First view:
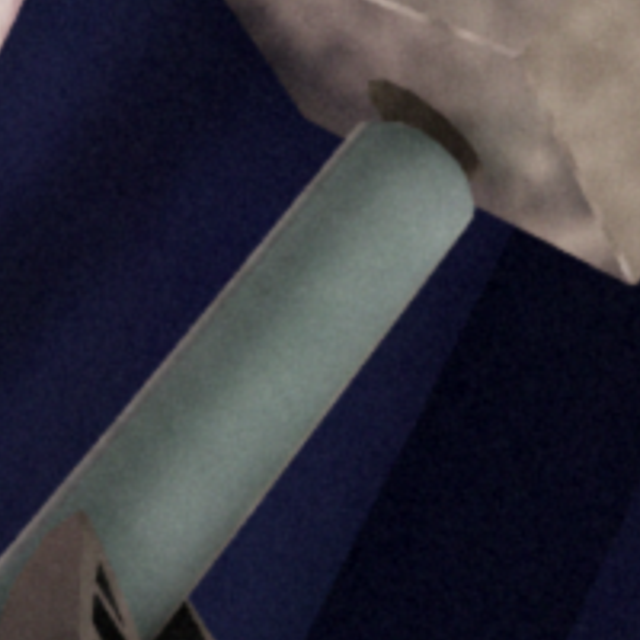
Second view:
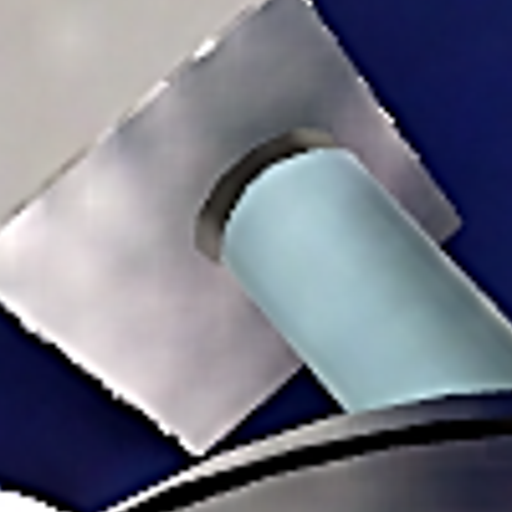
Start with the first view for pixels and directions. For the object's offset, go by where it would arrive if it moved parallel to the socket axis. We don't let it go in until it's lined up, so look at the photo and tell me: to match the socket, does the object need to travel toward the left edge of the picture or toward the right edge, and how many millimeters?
Toward the left edge, 2.3 mm
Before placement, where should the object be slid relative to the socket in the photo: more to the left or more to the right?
It should be slid more to the left.
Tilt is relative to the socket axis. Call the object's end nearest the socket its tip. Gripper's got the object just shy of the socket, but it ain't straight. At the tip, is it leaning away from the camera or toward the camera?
Away
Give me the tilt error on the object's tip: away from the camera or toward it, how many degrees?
Away from the camera, 2°
